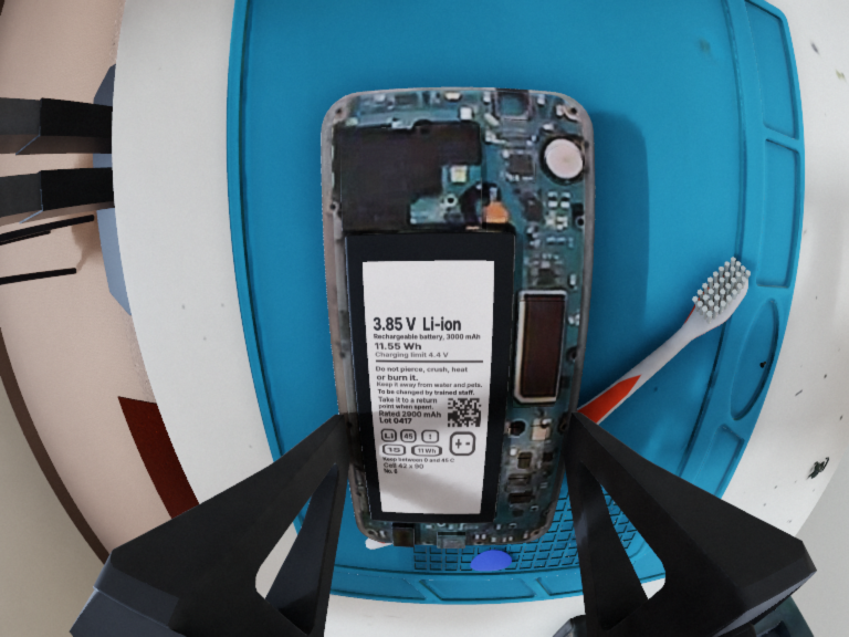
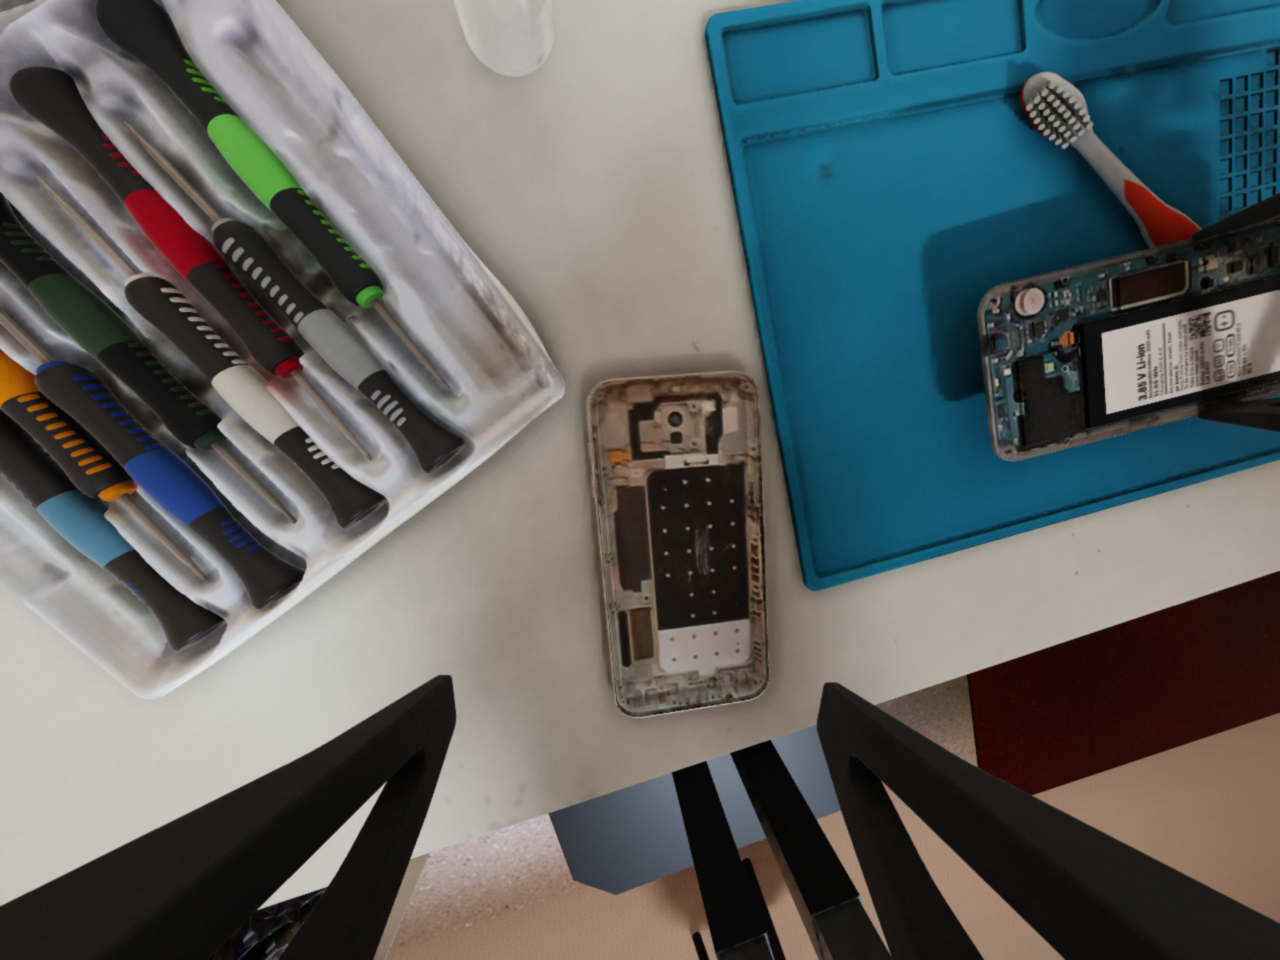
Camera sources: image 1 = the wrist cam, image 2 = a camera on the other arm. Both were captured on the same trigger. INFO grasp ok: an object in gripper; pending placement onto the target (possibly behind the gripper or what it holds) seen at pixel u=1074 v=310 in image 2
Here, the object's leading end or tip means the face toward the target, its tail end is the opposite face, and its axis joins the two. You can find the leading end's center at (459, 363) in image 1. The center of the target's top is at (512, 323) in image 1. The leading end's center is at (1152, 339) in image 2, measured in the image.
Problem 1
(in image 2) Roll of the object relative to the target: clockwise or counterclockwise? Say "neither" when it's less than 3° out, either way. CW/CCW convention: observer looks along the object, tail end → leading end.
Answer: neither

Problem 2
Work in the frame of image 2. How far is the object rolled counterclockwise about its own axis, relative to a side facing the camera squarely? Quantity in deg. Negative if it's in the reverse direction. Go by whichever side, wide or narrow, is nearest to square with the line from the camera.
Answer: 5

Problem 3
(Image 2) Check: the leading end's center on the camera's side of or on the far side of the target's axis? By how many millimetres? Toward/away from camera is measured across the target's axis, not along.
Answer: far side, 4 mm

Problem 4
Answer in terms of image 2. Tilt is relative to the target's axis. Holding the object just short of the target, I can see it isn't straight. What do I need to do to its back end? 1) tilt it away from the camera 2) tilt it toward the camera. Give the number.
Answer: 1

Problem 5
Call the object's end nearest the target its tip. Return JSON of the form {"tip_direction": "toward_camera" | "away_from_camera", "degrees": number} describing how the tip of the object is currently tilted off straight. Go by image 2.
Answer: {"tip_direction": "away_from_camera", "degrees": 3}

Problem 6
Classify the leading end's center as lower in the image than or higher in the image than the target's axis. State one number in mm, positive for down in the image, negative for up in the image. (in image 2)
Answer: 18

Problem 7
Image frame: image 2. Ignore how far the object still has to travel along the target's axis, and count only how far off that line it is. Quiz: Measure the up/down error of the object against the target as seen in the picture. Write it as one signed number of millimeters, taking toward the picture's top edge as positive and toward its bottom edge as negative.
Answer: -18 mm
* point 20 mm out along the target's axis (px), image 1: (523, 346)
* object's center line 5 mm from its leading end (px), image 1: (460, 370)
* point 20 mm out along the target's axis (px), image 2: (1130, 297)
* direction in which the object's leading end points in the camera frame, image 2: [-0.07, -0.15, 0.99]
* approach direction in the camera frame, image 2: [-0.12, -0.14, 0.98]
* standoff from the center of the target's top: 25 mm
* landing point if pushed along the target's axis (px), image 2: (1082, 349)
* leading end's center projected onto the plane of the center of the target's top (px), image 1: (457, 331)
